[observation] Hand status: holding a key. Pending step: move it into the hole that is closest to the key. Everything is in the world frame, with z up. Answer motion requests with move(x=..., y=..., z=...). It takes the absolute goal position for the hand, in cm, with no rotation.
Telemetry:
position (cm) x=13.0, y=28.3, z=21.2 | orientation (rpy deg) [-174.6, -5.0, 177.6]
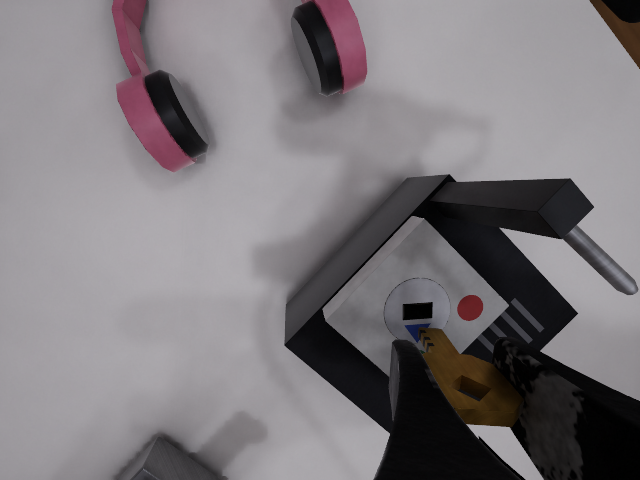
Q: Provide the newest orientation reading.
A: [-174.6, -5.0, 177.6]
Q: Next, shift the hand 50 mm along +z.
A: move(x=13.0, y=28.3, z=26.2)
